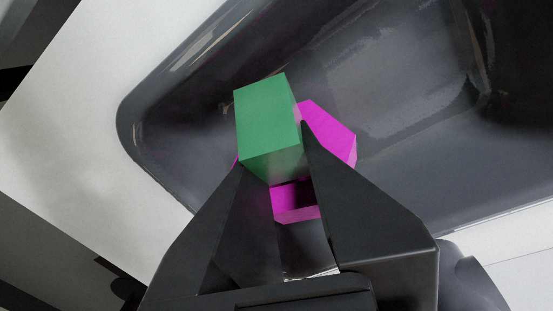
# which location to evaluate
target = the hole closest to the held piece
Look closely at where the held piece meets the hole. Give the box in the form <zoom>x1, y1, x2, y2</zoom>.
<zoom>260, 100, 390, 230</zoom>
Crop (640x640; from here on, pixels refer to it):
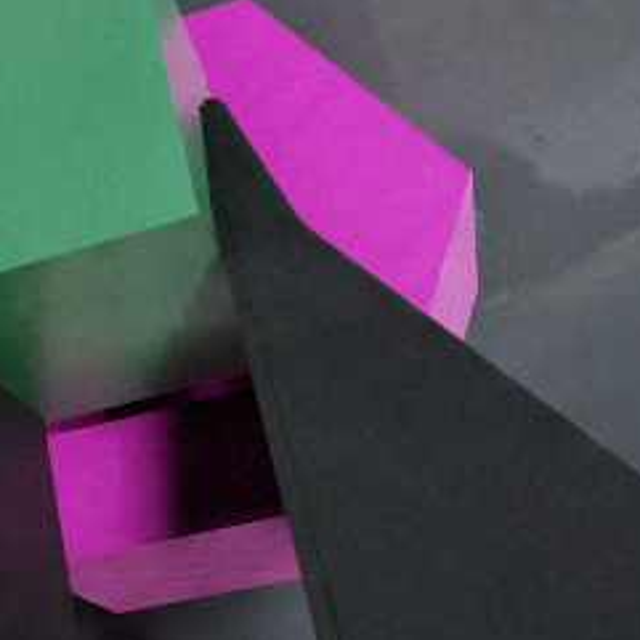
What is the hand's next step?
Shift the held piece 0.6 mm left and 1.6 mm up in the image. Then push it straight in.
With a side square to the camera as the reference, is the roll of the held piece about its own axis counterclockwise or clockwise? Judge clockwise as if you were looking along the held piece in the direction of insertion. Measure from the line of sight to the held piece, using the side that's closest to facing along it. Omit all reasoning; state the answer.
Clockwise
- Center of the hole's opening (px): (142, 258)
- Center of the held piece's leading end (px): (129, 241)
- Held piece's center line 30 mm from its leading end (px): (38, 105)
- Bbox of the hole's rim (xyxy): [25, 97, 283, 433]
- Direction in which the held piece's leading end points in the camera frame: [0.32, 0.40, 0.86]
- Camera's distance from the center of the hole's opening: 13.7 cm
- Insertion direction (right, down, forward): [0.32, 0.40, 0.86]
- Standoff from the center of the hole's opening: 8.0 mm
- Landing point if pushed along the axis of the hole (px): (148, 269)
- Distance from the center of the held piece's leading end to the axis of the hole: 1.7 mm
